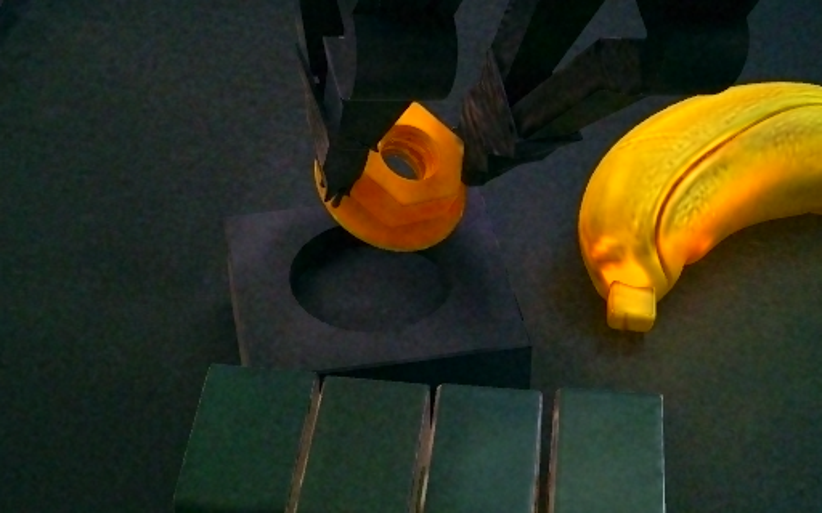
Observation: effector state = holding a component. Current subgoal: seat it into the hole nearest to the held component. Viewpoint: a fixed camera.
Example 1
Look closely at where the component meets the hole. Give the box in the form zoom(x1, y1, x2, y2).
zoom(180, 40, 510, 370)
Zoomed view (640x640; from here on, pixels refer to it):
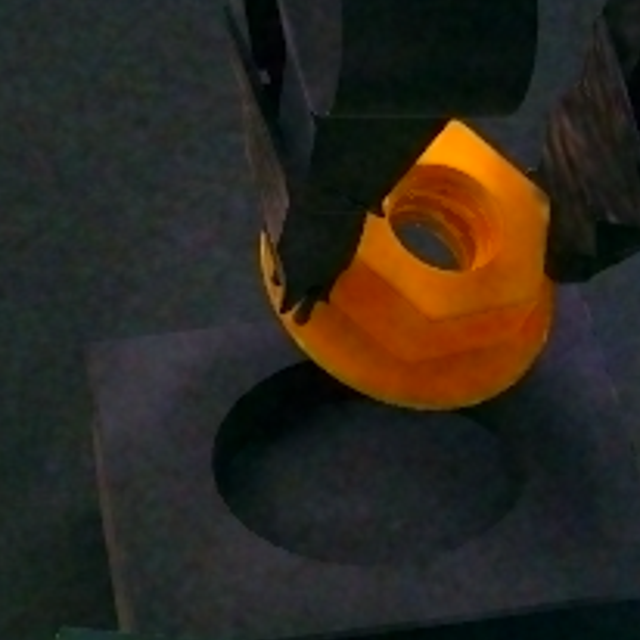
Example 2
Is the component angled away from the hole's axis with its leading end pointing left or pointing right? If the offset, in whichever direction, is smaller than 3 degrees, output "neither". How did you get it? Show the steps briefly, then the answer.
Leading end at (407, 274)
10 mm back along its center line: (437, 229)
If it were straight, that would be at (406, 204)
The difference has a component of 30.8 px right
At about 9.07 px/mm, that's 30.8 / 9.07 = 3.4 mm
Its top leans asin(3.4 / 10) = 20° that way, so its leading end points left
So: Left
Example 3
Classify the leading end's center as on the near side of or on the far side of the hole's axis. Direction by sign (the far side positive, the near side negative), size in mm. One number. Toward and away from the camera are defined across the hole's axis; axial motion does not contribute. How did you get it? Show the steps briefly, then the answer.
Leading end at (407, 274), hole at (371, 454)
Gap along the axis ≈ 15.0 mm
Pushed straight in, it lands at (409, 375)
Its miss has a component of 77.8 px to the far side
Scale that way ≈ 5.86 px/mm
Offset = 77.8 / 5.86 = 13.3 mm
So: 13.3
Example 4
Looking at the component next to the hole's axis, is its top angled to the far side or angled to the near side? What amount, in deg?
19 degrees to the near side
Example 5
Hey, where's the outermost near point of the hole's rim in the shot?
(373, 565)
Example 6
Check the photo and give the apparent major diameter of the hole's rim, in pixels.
320
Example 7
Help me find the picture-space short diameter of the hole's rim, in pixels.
215
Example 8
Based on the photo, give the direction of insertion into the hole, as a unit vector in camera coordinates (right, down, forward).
[0.01, 0.74, 0.67]
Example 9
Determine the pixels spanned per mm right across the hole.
8.9
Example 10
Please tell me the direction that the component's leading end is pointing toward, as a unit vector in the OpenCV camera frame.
[-0.34, 0.46, 0.82]
